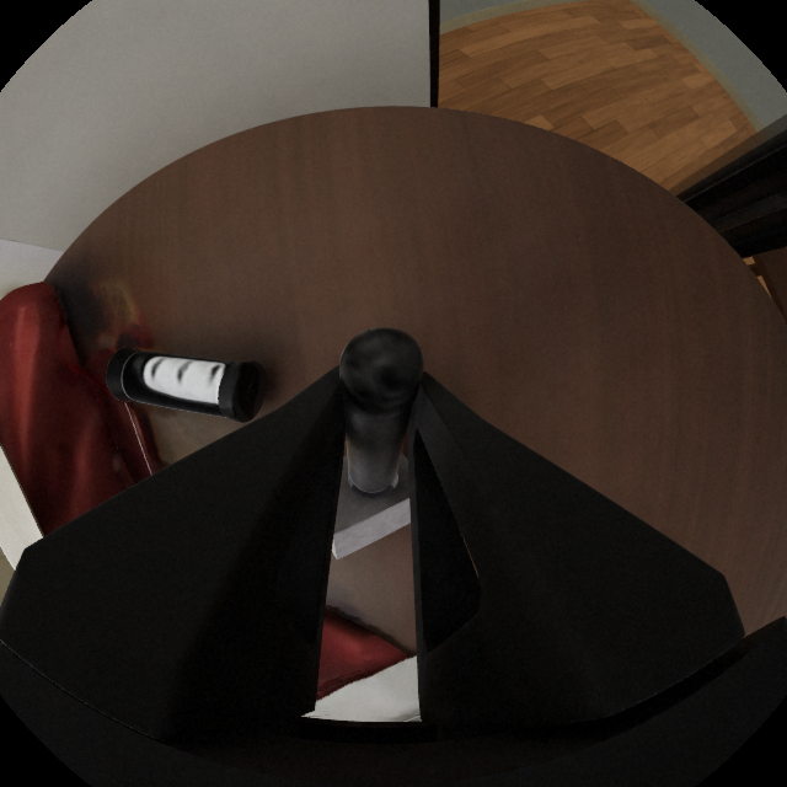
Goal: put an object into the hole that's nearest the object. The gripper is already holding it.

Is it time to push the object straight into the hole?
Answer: Not yet. Swing the object's tail end 13° further from the camera, pivoting on its leading end. Move the object 0.5 mm to the right. Then push it straight in.

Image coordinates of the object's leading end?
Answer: (371, 474)

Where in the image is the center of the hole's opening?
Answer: (373, 477)

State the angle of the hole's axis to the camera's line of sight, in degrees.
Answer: 36°

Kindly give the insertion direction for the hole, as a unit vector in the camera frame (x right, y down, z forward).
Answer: [-0.08, 0.77, 0.64]

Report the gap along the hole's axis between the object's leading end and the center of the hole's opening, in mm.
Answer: 1.5 mm

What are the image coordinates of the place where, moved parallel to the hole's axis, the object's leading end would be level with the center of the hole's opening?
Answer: (371, 477)
